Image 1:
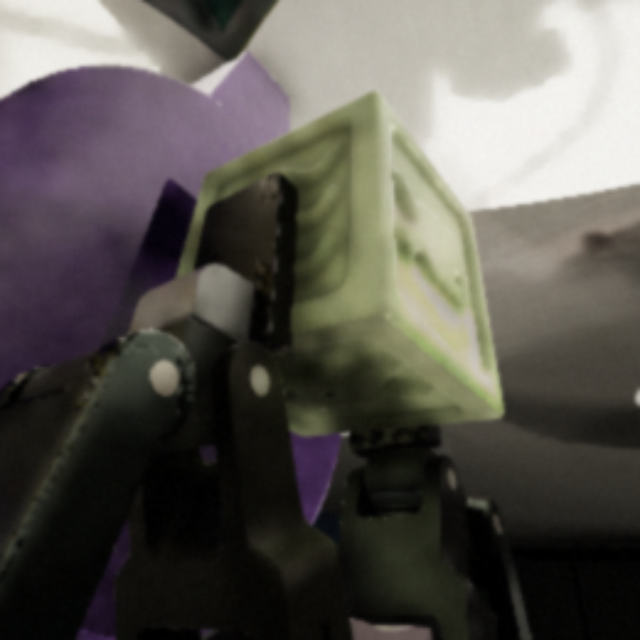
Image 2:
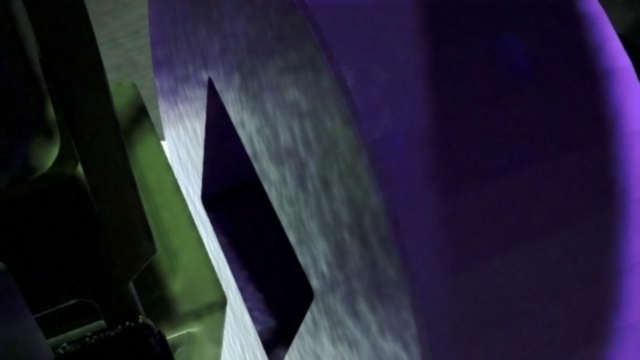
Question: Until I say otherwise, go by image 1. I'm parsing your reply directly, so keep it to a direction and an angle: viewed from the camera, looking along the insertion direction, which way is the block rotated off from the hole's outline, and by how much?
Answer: counterclockwise 2°
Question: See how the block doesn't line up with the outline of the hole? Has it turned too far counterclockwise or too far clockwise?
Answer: counterclockwise
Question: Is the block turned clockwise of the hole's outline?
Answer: No.
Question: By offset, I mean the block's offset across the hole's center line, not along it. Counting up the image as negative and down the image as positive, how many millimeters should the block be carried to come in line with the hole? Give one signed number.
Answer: -3.2 mm
